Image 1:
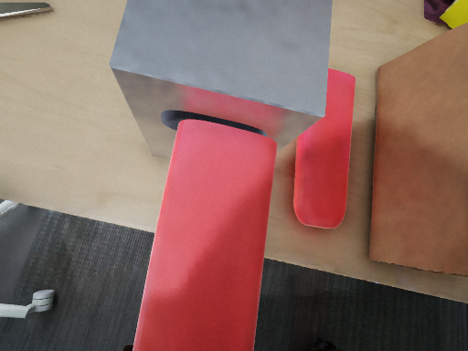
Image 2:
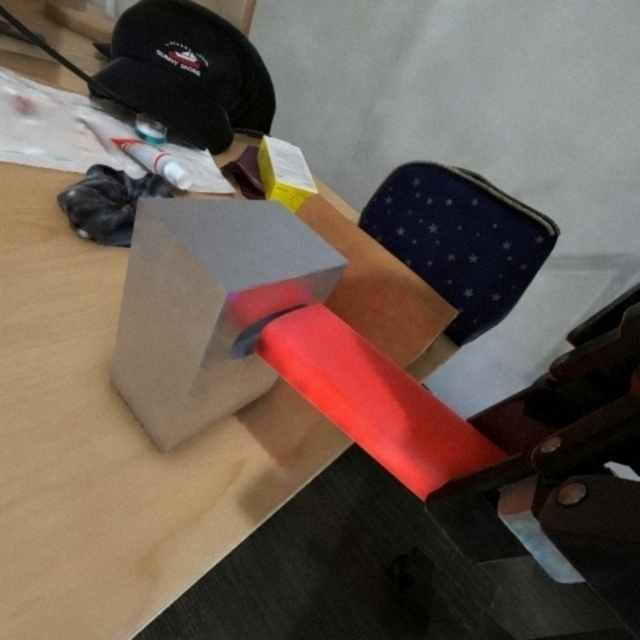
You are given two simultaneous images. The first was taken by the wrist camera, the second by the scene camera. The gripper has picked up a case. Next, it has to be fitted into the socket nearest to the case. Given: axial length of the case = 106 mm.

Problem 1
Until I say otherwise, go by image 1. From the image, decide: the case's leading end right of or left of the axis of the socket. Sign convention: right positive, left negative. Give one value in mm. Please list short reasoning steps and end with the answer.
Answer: Leading end at (228, 138), socket at (215, 129)
Gap along the axis ≈ 4.2 mm
Pushed straight in, it lands at (229, 129)
Its miss has a component of 14.4 px right
Scale that way ≈ 2.3 px/mm
Offset = 14.4 / 2.3 = 6.3 mm
Answer: 6.3
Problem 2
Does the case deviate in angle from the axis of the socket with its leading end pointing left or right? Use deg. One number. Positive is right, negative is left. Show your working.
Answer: Leading end at (228, 138)
50 mm back along its center line: (208, 261)
If it were straight, that would be at (209, 260)
The difference has a component of 0.8 px left
At about 2.71 px/mm, that's 0.8 / 2.71 = 0.3 mm
Its back end leans asin(0.3 / 50) = 0° that way
Answer: 0
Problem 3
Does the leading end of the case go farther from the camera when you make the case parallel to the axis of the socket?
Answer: no
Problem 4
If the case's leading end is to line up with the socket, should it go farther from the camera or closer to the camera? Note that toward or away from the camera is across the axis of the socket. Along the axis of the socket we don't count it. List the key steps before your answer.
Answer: Image 1: leading end at (228, 138), socket at (215, 129)
Image 2: leading end at (292, 327), socket at (273, 329)
Let g be the gap along the axis, d the offset away from image 1's camera, and s the offset to the right in image 1
s ≈ 6.3 mm
In image 1 it looks 2.7 mm out along the axis: 0.92 g + 0.38 d - 0.01 s = 2.7
In image 2 it looks 6.5 mm across the axis (right is positive): -0.67 d + 0.74 s = 6.5
Solving: g = 4.1 mm, d = -2.7 mm
Answer: farther
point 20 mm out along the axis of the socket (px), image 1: (207, 173)
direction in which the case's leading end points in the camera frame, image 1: [0.13, -0.93, 0.34]
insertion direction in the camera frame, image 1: [0.14, -0.97, 0.22]
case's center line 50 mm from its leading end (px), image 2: (384, 404)
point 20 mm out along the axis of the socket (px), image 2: (305, 362)
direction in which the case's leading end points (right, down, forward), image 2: [-0.73, -0.58, 0.36]
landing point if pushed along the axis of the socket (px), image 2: (285, 320)
